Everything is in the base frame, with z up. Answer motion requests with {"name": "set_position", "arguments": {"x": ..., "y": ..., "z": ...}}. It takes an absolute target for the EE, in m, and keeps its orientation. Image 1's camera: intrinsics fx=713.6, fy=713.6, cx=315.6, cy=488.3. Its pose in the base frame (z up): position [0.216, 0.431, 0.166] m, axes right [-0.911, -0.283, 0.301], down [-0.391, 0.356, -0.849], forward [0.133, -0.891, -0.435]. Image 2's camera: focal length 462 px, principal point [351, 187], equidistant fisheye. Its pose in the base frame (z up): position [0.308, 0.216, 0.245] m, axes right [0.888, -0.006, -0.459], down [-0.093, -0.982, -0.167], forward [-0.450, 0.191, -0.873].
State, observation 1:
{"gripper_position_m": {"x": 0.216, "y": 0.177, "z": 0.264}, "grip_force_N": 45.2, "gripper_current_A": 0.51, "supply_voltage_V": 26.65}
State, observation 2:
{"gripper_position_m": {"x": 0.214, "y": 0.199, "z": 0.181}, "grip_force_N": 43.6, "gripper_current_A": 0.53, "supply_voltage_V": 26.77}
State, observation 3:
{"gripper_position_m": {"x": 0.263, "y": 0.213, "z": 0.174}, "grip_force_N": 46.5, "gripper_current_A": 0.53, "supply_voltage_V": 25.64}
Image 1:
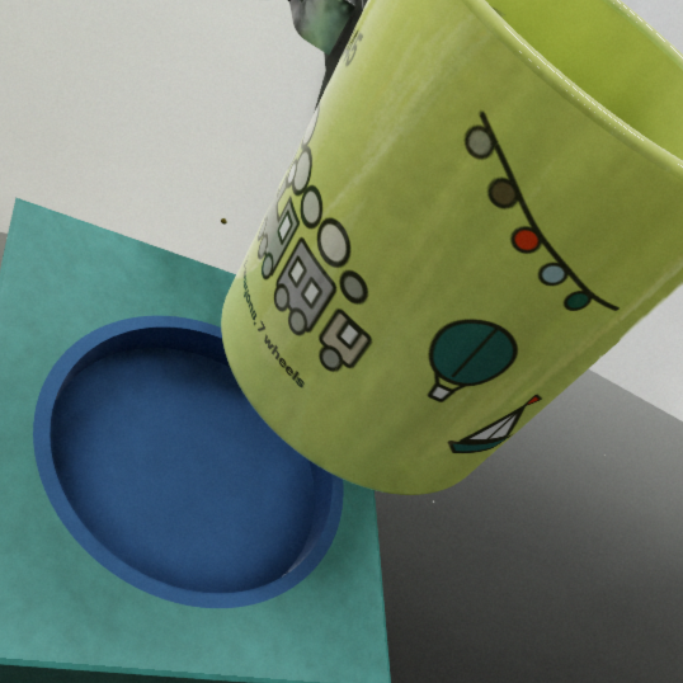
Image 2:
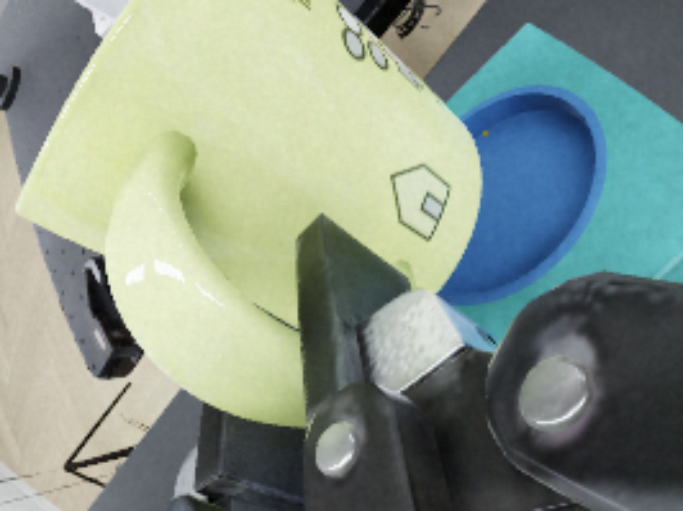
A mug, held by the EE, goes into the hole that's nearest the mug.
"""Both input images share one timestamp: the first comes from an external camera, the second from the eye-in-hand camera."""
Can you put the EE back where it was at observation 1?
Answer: {"name": "set_position", "arguments": {"x": 0.216, "y": 0.177, "z": 0.264}}

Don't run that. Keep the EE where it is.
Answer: {"name": "set_position", "arguments": {"x": 0.263, "y": 0.213, "z": 0.174}}

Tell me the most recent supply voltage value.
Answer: 25.64 V
